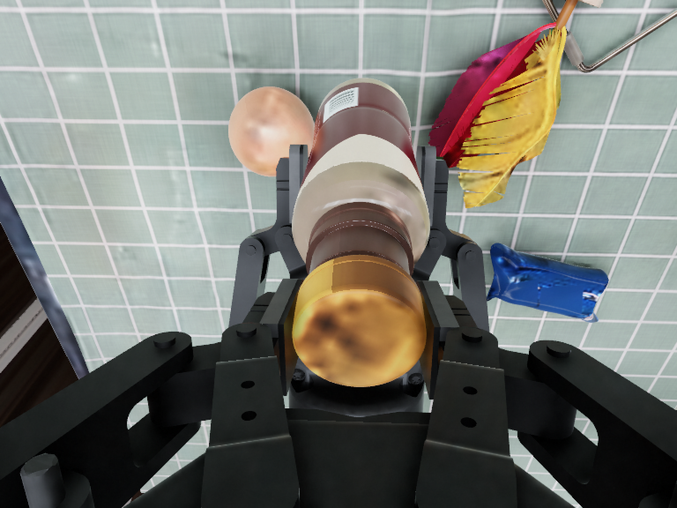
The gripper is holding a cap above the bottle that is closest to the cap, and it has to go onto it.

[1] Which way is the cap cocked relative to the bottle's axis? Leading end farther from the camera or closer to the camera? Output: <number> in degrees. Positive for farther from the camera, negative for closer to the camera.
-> 2
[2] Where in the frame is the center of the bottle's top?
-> [358, 293]
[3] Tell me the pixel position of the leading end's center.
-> [359, 306]
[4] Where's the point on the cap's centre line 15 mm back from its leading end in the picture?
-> [358, 339]
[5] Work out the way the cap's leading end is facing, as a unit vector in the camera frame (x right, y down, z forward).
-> [0.04, -0.53, 0.85]
